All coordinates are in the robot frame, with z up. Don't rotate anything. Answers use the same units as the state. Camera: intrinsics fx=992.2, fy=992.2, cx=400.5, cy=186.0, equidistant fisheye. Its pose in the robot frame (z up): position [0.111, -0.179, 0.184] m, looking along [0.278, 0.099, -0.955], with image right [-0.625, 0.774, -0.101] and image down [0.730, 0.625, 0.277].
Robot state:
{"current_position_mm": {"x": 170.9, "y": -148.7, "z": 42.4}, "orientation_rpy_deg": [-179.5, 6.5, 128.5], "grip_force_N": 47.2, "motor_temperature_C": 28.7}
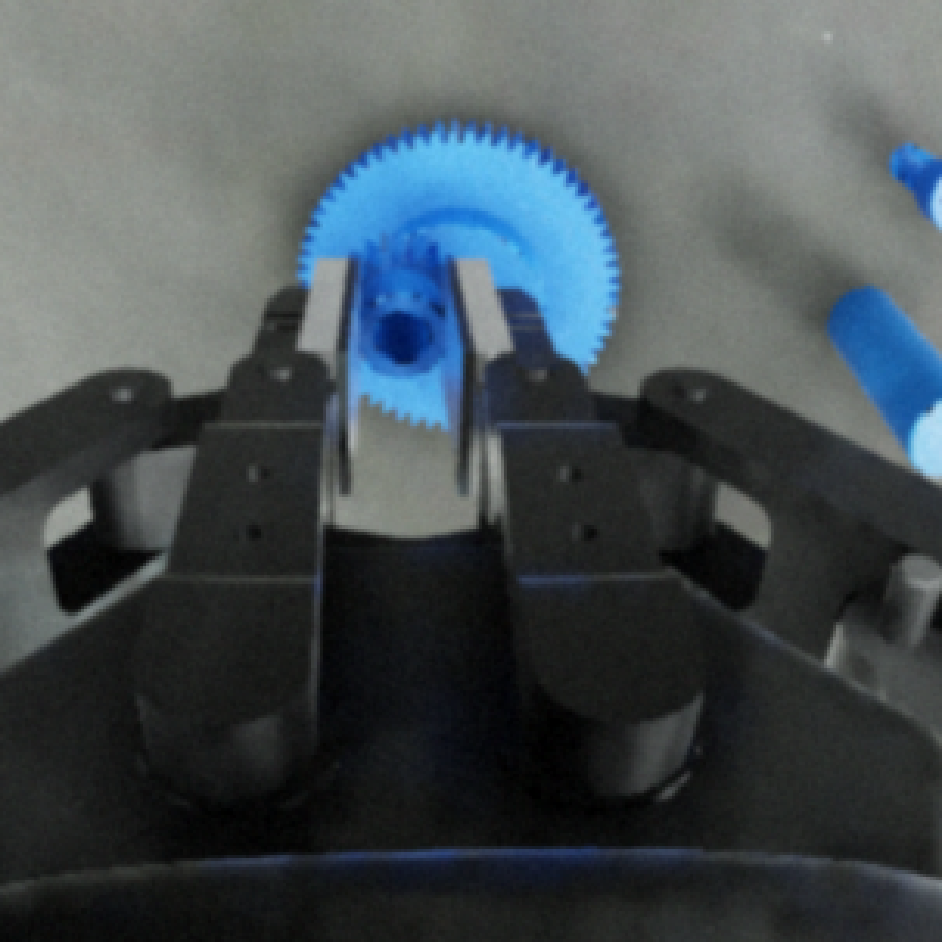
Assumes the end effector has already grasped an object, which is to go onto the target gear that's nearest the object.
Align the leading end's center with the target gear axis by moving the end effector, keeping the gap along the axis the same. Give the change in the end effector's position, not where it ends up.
{"x": -2.0, "y": 10.8, "z": 0.0}
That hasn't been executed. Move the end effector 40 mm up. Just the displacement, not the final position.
{"x": 0.0, "y": 0.0, "z": 40.0}
